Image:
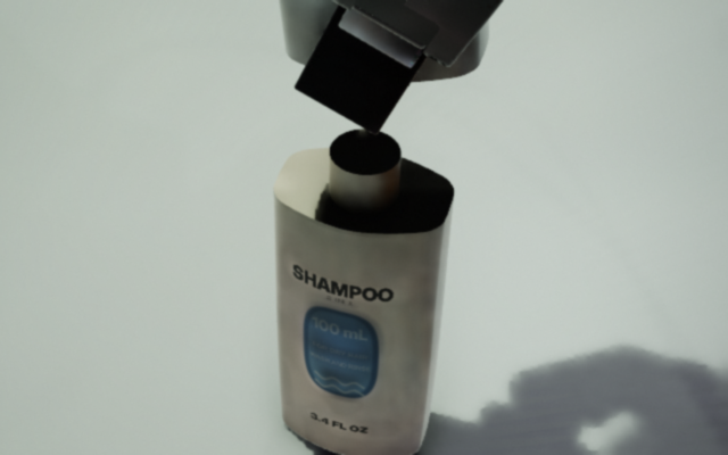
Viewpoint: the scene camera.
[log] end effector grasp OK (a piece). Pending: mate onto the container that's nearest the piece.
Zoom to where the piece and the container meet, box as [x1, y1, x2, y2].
[230, 0, 540, 310]
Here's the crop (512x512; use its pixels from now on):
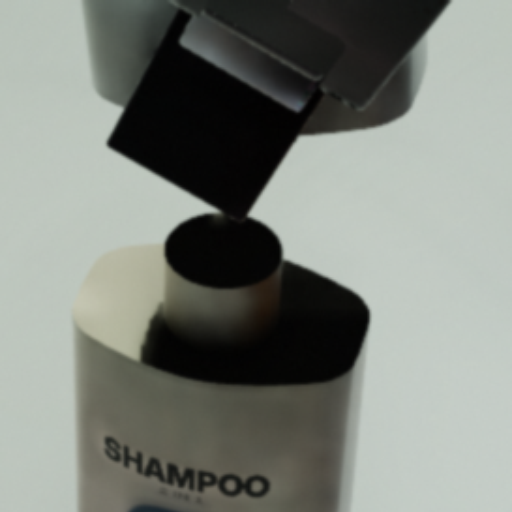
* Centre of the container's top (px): [223, 249]
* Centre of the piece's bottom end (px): [258, 69]
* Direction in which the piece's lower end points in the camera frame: [0.07, 0.74, 0.67]
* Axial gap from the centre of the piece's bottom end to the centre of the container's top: 35.3 mm
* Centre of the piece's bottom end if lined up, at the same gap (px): [229, 55]
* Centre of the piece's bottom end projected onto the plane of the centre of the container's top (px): [250, 264]
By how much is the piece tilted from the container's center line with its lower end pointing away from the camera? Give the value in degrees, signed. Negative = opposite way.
-1
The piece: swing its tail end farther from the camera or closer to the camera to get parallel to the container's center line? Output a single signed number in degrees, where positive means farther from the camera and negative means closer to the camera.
-1
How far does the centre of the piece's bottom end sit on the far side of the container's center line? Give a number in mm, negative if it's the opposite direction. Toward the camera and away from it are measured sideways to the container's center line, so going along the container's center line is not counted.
-3.2
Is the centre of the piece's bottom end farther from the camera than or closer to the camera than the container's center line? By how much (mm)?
3.2 mm closer
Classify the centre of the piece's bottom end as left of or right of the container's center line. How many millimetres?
4.1 mm right
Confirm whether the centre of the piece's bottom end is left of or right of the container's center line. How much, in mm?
4.1 mm right
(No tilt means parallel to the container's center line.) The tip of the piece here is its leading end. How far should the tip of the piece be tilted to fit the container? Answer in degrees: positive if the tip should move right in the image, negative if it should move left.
-5°
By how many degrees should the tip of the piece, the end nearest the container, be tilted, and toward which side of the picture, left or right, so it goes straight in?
5° to the left
